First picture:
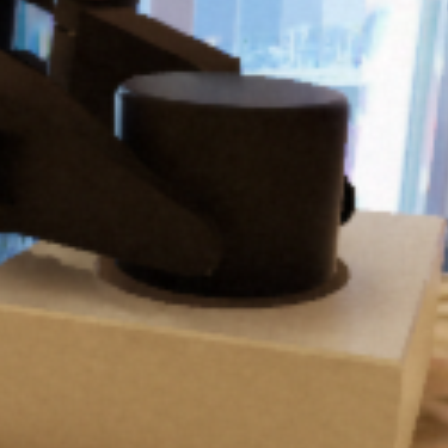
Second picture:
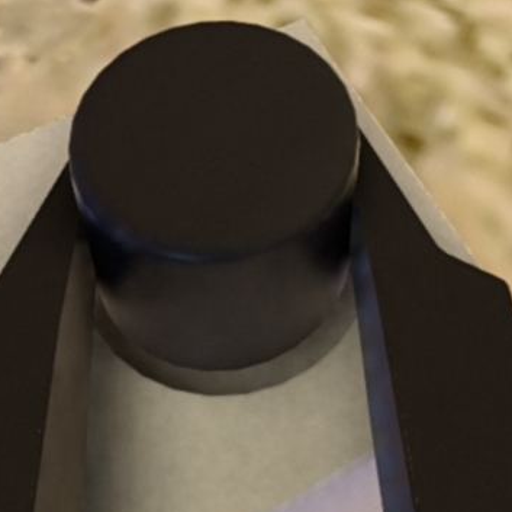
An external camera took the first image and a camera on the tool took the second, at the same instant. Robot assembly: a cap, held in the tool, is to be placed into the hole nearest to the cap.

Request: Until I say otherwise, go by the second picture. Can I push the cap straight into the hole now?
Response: Yes. It's lined up and straight, so guide it straight in.
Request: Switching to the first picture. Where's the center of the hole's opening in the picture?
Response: (222,265)
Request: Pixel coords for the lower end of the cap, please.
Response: (224,260)
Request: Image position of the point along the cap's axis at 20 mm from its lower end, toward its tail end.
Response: (232,117)
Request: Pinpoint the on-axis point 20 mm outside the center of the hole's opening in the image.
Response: (228,122)
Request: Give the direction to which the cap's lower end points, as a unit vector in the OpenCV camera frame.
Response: [-0.05, 0.94, 0.33]
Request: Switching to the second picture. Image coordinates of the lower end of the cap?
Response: (223,244)
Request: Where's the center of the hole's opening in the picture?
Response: (227,246)
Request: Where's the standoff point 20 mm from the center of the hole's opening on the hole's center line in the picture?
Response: (220,151)
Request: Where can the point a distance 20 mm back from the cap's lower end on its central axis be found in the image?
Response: (215,145)
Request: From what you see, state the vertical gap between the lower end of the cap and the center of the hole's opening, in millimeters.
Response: 0.6 mm
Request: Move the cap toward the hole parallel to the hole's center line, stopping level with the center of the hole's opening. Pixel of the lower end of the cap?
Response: (223,246)
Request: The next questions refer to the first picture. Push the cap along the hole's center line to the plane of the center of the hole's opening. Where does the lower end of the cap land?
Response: (224,264)
